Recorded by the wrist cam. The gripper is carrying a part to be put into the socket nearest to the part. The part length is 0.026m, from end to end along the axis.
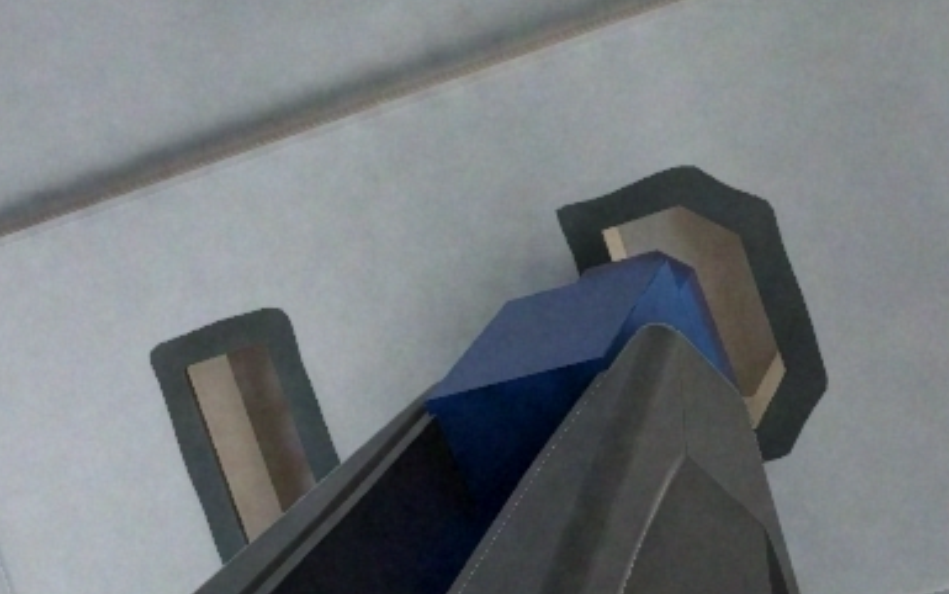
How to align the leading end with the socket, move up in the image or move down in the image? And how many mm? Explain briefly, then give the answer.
Leading end at [673, 358], socket at [701, 325]
Gap along the axis ≈ 7.3 mm
Pushed straight in, it lands at [676, 337]
Its miss has a component of 13.0 px down in the image
Scale that way ≈ 12.76 px/mm
Offset = 13.0 / 12.76 = 1.0 mm
Answer: Up, 1.0 mm
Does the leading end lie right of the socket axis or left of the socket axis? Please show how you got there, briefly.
Leading end at [673, 358], socket at [701, 325]
Gap along the axis ≈ 7.3 mm
Pushed straight in, it lands at [676, 337]
Its miss has a component of 24.3 px left
Scale that way ≈ 13.08 px/mm
Offset = 24.3 / 13.08 = 1.9 mm
Answer: Left
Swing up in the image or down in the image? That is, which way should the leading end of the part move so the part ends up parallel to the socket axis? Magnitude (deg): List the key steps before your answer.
Leading end at [673, 358]
10 mm back along its center line: [640, 417]
If it were straight, that would be at [668, 389]
The difference has a component of 30.4 px down in the image
At about 14.46 px/mm, that's 30.4 / 14.46 = 2.1 mm
Its tail end leans asin(2.1 / 10) = 12° that way, so its leading end points up in the image
Answer: Down, 12 deg
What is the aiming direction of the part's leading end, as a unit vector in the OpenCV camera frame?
[0.33, -0.31, 0.89]
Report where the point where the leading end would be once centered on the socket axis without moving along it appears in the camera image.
[699, 345]
